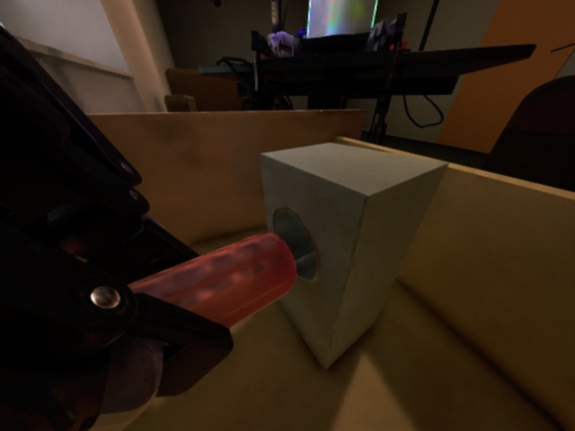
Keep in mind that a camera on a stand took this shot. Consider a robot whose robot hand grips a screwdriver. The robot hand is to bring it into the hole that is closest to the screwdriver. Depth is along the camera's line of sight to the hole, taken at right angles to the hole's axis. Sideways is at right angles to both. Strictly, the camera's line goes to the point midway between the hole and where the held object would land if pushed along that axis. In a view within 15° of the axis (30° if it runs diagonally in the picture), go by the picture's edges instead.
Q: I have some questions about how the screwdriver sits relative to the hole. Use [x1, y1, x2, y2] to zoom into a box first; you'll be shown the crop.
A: [110, 120, 330, 340]
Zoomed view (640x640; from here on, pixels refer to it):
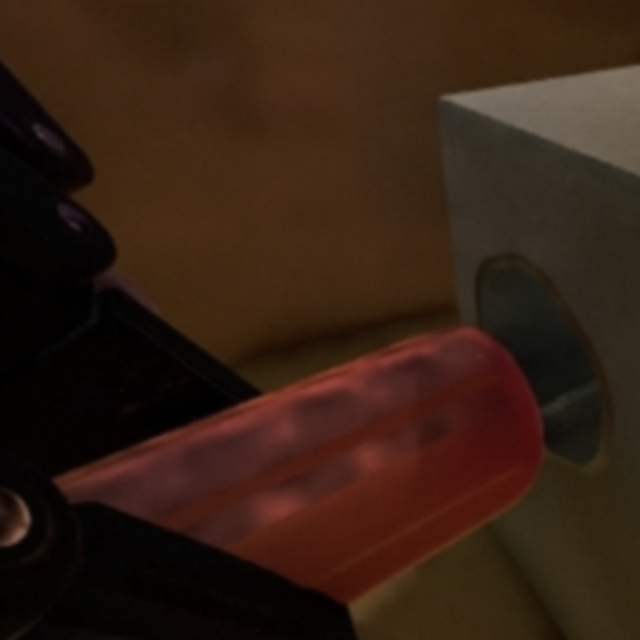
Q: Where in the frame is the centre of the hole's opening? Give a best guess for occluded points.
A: (532, 364)
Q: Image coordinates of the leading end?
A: (516, 391)
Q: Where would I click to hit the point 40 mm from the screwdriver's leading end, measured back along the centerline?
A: (252, 521)
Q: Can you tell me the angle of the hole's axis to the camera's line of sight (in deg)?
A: 65.3°
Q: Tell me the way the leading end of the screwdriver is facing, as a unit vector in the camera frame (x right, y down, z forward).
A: [0.84, -0.31, 0.43]
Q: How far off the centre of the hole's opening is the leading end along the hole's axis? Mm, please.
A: 3.4 mm
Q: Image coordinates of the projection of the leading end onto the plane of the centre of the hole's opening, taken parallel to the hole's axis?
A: (533, 383)
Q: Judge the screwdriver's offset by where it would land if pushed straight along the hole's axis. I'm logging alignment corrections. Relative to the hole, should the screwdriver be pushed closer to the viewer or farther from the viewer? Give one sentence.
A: It should be pushed closer to the viewer.
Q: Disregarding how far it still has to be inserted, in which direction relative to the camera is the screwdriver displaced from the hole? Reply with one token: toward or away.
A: away
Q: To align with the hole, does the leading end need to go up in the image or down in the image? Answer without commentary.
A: up
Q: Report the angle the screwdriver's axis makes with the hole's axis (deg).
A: 1.3°
